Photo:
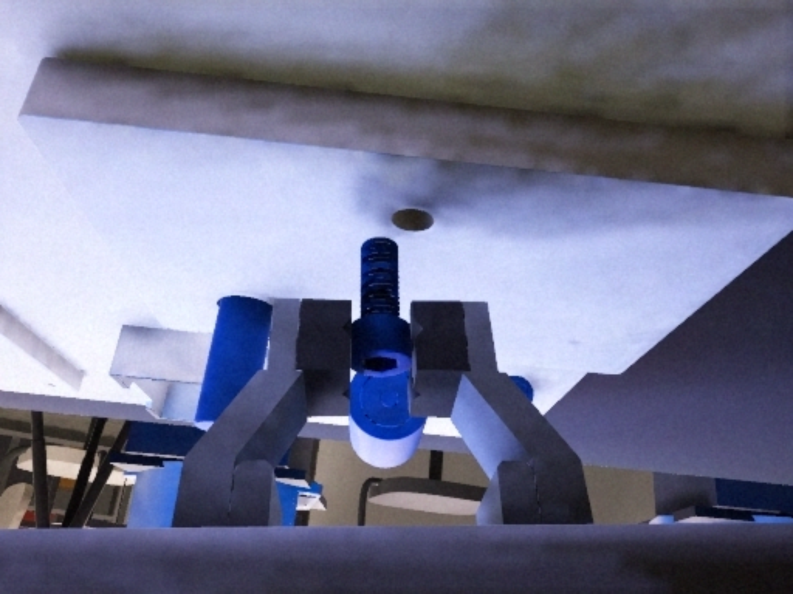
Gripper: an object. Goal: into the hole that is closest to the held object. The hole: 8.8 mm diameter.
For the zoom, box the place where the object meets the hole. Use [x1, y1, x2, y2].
[270, 180, 480, 390]
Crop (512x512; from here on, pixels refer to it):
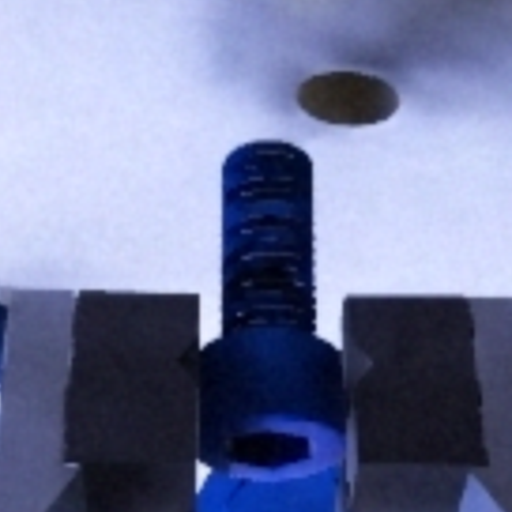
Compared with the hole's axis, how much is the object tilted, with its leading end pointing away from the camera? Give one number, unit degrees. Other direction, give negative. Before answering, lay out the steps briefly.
If it were straight, the object would be seen about 61° from end-on
It's seen about 55° from end-on
Its tail end leans 61 - 55 = 6° towards the camera, so its leading end points away from the camera
Answer: 6
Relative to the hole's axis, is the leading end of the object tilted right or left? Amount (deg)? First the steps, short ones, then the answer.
Leading end at [267, 163]
20 mm back along its center line: [268, 362]
If it were straight, that would be at [243, 372]
The difference has a component of 24.6 px right
At about 12.09 px/mm, that's 24.6 / 12.09 = 2.0 mm
Its tail end leans asin(2.0 / 20) = 6° that way, so its leading end points left
Answer: left, 6 degrees
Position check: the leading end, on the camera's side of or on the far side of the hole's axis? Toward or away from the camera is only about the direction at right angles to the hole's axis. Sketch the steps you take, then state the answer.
Leading end at [267, 163], hole at [347, 100]
Gap along the axis ≈ 4.9 mm
Pushed straight in, it lands at [272, 115]
Its miss has a component of 22.9 px away from the camera
Scale that way ≈ 5.81 px/mm
Offset = 22.9 / 5.81 = 3.9 mm
Answer: far side
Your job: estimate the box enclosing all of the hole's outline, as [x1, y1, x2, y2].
[297, 73, 398, 126]
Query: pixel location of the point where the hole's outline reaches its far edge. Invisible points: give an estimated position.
[344, 126]
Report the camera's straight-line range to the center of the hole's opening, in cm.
14.2 cm
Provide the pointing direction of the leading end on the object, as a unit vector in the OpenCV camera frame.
[-0.02, -0.86, 0.52]
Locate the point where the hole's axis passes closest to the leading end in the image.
[343, 148]
